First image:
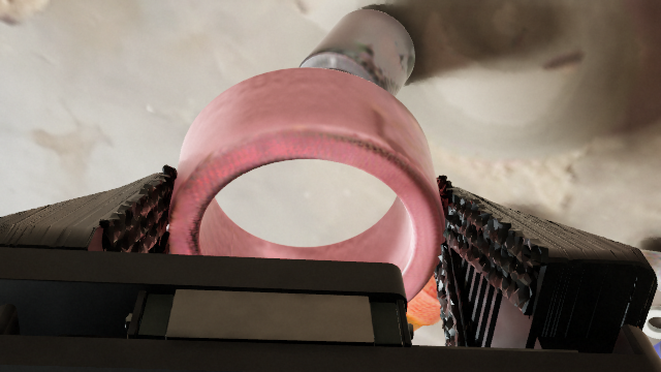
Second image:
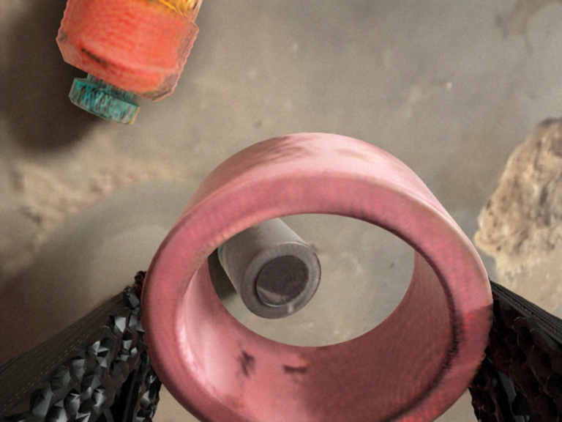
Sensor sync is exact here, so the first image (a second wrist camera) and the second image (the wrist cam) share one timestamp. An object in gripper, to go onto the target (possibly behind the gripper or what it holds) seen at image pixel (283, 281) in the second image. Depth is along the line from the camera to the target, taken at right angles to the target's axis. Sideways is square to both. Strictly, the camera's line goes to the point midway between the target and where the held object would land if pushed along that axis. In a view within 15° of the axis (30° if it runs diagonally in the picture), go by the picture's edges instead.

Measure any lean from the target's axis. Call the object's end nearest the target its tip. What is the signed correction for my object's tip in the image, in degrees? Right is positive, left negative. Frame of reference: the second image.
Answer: -21.2°

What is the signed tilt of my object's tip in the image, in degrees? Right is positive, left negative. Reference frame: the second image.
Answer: 21.2°

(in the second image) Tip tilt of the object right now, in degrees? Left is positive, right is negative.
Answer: -21.2°

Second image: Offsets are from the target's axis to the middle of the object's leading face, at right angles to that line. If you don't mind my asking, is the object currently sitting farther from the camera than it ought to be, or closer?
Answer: closer

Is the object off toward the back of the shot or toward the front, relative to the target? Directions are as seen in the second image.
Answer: Toward the front

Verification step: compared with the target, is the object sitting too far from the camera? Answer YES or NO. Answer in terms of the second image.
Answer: NO
